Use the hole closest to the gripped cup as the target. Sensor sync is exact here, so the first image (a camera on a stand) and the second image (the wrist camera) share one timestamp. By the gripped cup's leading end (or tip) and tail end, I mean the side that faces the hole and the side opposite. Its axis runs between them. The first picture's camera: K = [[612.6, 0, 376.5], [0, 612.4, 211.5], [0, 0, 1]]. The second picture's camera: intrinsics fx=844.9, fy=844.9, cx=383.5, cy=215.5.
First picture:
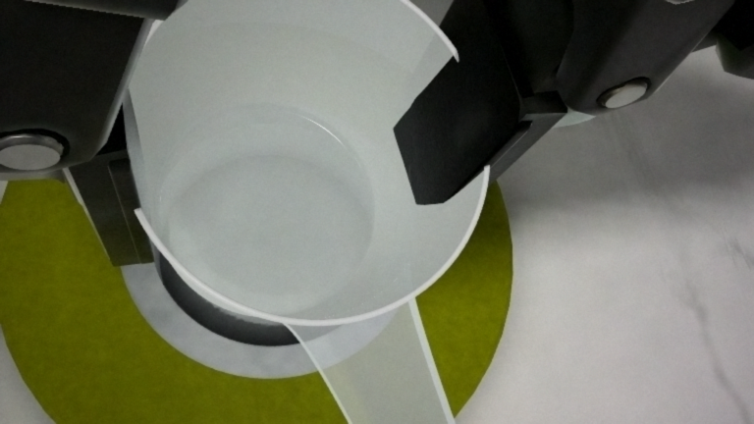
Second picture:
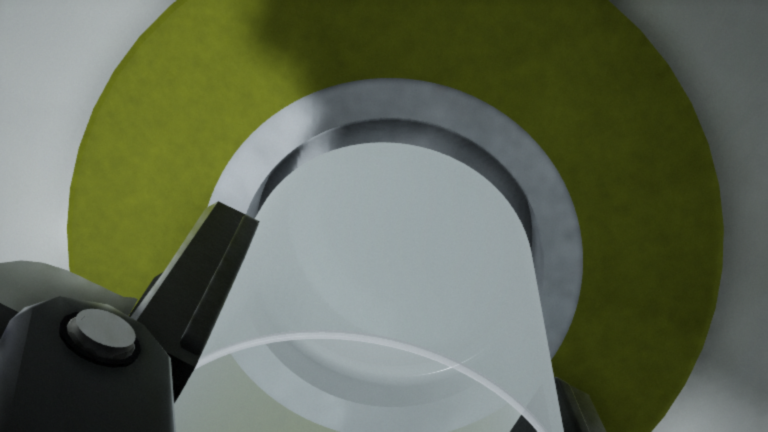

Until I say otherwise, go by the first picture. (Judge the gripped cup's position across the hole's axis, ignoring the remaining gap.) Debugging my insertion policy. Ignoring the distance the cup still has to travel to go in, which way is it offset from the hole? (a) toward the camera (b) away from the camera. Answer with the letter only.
b

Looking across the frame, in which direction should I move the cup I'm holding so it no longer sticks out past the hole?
To the right.

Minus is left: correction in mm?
1.5 mm

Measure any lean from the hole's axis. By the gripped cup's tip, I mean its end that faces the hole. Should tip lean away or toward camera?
toward

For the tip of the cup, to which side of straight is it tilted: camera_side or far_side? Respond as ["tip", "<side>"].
["tip", "far_side"]

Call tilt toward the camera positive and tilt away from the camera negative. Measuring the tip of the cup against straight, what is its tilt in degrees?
-10.7°

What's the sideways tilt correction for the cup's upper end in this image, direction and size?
Left, 6.3°

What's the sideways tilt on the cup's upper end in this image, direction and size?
Right, 6.3°
